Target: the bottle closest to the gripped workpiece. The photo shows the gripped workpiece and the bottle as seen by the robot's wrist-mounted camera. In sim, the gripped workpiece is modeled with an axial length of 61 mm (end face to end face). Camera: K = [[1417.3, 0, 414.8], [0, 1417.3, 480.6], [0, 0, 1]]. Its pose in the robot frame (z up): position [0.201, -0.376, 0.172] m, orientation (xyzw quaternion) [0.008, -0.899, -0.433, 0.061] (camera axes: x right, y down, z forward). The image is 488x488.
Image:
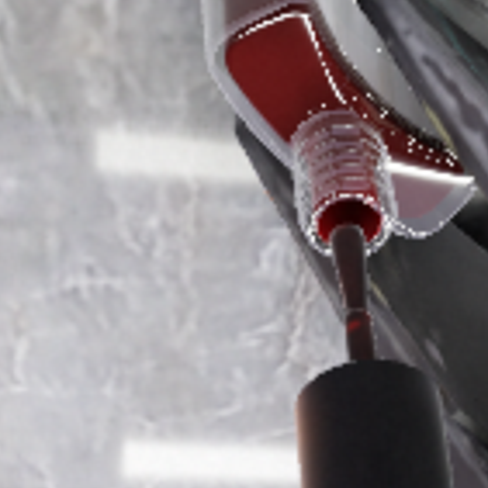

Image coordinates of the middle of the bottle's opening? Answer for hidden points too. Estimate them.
(349, 224)
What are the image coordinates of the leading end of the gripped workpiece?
(346, 232)
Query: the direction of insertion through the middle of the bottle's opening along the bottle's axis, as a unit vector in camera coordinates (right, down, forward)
[-0.10, -0.78, 0.62]
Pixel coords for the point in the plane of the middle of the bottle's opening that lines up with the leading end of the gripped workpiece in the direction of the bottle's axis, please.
(342, 193)
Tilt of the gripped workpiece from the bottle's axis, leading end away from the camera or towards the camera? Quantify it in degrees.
Towards, 3.3°
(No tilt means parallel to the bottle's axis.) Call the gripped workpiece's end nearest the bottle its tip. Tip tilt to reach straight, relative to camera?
3.3° away from the camera.
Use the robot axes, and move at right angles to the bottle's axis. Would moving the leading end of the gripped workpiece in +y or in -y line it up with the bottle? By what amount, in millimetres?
+y, 4.7 mm
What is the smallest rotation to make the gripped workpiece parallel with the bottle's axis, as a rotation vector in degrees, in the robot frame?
[3, 0, 0]
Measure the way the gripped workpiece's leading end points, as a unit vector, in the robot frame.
[0.01, -0.06, -1.00]
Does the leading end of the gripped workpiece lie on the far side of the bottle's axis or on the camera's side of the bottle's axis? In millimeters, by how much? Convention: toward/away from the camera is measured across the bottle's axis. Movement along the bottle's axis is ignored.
Camera's side, 4.8 mm
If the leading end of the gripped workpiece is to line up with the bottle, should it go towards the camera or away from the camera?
Away
